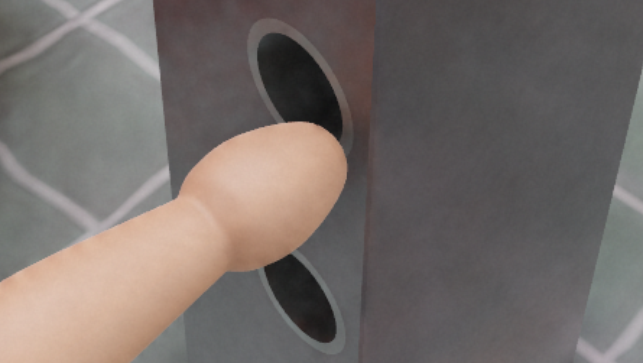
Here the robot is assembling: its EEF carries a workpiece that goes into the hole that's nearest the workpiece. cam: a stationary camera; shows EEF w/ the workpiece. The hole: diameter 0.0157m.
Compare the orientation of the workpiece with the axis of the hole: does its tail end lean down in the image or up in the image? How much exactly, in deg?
down, 1.2°
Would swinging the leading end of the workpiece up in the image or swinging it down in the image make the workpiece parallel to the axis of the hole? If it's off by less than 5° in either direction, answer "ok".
ok
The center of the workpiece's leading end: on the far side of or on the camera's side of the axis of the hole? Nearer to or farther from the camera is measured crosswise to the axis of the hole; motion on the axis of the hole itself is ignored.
camera's side
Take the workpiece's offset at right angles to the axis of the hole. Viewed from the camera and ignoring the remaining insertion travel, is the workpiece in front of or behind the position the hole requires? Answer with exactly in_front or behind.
in_front
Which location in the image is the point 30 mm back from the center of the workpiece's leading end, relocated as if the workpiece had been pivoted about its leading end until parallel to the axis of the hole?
(111, 287)
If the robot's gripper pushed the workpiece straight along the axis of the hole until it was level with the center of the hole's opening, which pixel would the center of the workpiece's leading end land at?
(352, 134)
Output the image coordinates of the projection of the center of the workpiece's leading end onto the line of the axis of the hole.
(280, 102)
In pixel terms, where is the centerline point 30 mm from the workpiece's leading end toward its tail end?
(115, 292)
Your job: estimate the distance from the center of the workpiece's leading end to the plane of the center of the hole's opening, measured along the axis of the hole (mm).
2.9 mm
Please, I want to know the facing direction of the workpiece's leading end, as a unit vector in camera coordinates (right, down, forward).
[0.67, -0.46, 0.58]
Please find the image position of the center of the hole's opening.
(299, 91)
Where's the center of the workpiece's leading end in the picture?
(333, 146)
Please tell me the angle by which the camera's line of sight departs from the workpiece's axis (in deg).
63.0°
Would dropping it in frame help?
No
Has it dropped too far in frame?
Yes
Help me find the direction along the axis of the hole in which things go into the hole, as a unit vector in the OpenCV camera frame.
[0.68, -0.45, 0.58]
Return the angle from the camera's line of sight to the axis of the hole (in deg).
63.1°
